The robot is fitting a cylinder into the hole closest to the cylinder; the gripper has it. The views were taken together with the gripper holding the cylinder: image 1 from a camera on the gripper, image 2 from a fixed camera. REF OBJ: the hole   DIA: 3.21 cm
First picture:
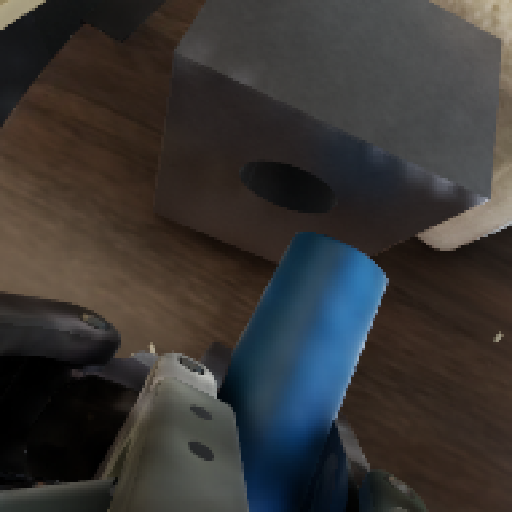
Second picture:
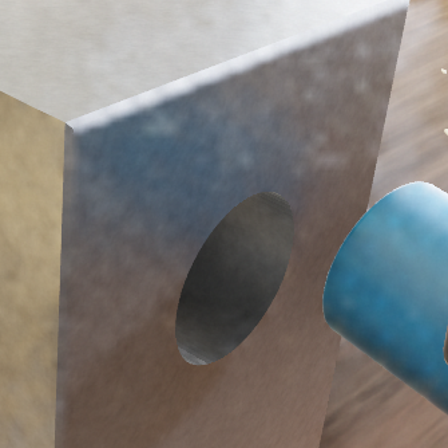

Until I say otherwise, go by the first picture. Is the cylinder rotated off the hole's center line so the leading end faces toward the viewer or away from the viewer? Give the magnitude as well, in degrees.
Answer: Toward, 1°
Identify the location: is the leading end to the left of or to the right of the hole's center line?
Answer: Right
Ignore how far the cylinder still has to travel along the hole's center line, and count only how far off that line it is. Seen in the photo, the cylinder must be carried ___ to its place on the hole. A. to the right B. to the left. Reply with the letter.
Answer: B
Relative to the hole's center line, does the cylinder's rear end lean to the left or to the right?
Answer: Left
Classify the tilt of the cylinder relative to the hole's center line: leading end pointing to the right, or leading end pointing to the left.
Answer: Right
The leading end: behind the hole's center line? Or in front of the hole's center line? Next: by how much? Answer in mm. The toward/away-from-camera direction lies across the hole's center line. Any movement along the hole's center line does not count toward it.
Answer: Behind, 2.5 mm
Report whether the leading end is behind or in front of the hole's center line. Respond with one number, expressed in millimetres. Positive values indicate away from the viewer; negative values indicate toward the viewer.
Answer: 2.5
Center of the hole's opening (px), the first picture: (287, 188)
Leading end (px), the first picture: (339, 258)
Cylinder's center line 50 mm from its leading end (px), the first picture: (254, 444)
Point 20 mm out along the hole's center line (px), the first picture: (265, 249)
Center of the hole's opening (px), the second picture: (237, 280)
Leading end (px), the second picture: (381, 257)
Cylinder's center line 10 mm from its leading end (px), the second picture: (424, 286)
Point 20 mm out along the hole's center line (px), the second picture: (334, 331)
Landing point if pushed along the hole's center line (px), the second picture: (311, 223)
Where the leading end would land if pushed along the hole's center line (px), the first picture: (351, 213)
